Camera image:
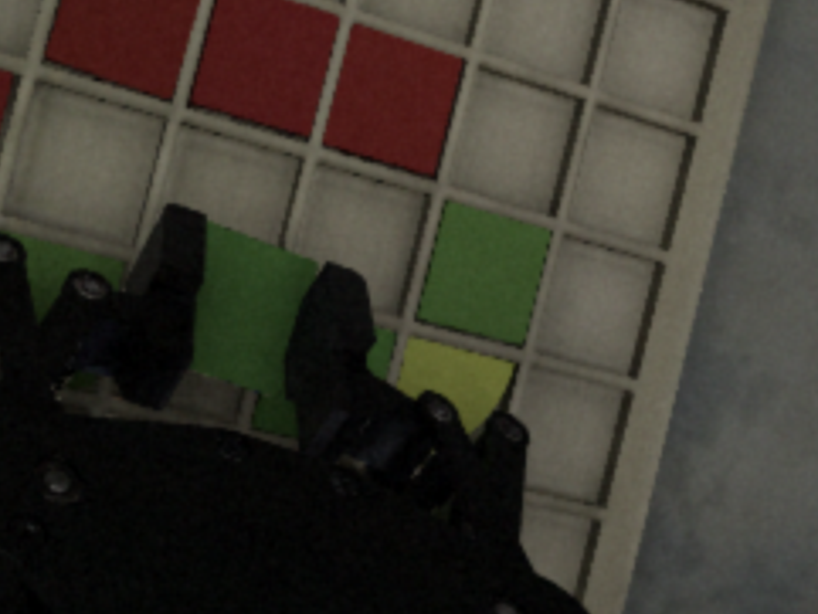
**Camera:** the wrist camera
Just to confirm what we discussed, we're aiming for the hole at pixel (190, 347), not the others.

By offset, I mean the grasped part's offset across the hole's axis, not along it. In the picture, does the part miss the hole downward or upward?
It misses upward in the picture.

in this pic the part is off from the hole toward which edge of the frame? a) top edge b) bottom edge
a

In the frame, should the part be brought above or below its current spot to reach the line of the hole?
Below

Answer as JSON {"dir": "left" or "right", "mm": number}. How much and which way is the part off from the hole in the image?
{"dir": "right", "mm": 2.5}

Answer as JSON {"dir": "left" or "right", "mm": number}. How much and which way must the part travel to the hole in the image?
{"dir": "left", "mm": 2.5}

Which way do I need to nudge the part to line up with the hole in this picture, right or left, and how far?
Left, 2.5 mm

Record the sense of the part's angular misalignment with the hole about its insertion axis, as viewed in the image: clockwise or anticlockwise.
clockwise

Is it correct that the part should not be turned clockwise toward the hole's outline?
Yes

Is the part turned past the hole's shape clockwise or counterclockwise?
clockwise
